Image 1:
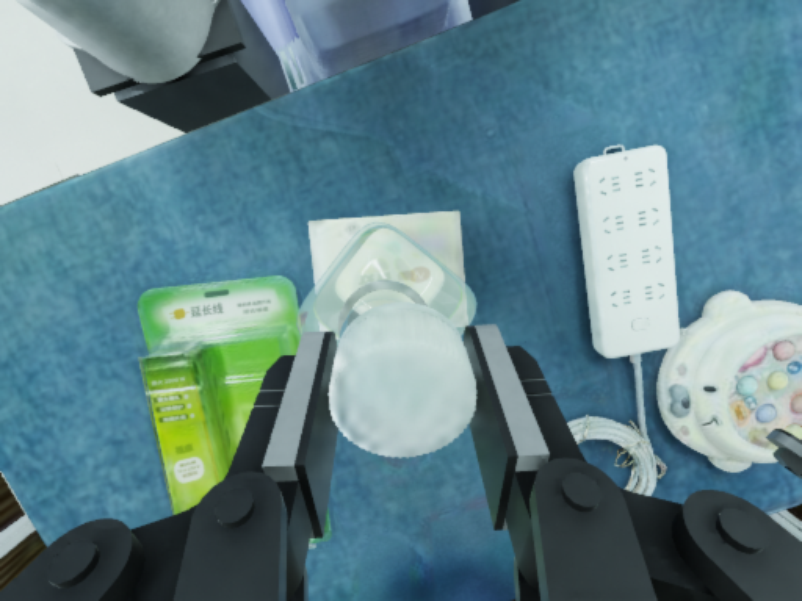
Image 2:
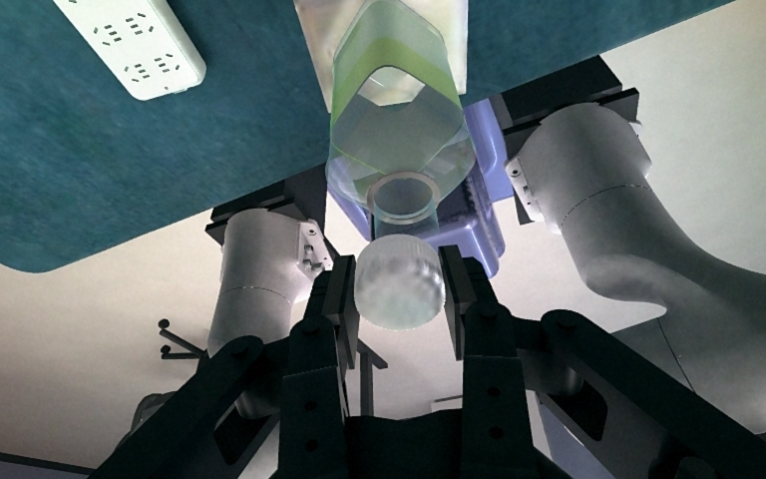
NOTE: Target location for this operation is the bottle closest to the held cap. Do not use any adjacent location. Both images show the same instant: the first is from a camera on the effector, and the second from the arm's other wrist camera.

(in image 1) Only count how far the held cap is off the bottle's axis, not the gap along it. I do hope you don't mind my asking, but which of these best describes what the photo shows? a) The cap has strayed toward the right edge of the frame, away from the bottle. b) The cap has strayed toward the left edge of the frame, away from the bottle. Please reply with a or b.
a
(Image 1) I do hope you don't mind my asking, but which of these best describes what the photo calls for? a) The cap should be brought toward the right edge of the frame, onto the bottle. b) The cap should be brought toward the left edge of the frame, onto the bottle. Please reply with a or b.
b
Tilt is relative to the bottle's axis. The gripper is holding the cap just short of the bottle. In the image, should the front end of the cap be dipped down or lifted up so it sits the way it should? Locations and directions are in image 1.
down
